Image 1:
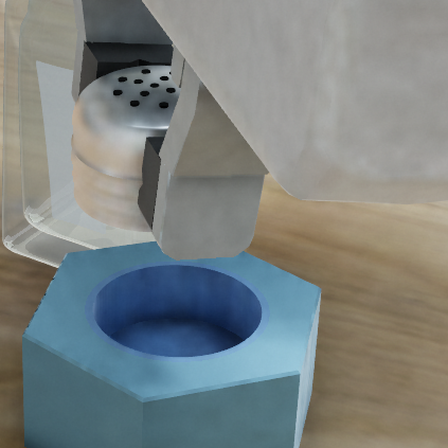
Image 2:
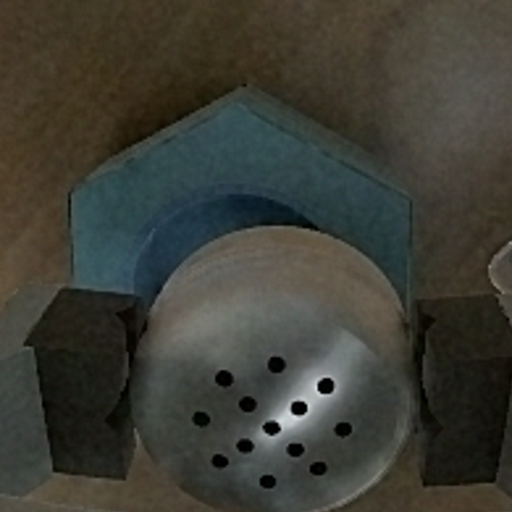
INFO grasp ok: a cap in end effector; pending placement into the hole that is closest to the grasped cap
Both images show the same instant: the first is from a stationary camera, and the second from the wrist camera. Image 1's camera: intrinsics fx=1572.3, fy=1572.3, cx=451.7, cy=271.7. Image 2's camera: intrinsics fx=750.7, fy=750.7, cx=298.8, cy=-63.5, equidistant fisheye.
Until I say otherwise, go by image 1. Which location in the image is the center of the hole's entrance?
[178, 309]
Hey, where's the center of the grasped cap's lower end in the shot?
[158, 187]
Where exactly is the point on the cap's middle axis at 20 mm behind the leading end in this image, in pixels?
[155, 97]
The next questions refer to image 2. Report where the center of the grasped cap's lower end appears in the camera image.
[278, 346]
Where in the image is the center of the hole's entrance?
[238, 293]
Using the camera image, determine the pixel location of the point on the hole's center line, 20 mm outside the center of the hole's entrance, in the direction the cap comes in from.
[227, 347]
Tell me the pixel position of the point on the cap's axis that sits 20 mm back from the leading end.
[272, 417]
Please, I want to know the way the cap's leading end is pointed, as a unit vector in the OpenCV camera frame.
[0.00, 0.16, 0.99]
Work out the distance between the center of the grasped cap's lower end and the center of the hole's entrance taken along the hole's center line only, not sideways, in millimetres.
25 mm
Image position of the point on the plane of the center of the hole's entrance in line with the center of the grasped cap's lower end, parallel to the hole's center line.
[281, 279]
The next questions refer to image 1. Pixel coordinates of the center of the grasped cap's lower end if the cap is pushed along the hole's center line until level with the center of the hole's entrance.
[155, 293]
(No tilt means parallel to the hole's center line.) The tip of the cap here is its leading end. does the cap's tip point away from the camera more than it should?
yes
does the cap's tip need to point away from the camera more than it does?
no
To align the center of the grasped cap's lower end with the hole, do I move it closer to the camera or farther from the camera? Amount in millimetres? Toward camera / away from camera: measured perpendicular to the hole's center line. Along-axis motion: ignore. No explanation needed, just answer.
Closer, 6 mm
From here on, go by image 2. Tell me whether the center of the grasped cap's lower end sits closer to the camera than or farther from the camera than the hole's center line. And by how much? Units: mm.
Closer, 3 mm
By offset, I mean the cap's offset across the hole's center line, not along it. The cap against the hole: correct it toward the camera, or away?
away
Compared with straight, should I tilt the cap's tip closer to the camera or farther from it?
Closer to the camera.
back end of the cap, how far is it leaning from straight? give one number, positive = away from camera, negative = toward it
-3.7°
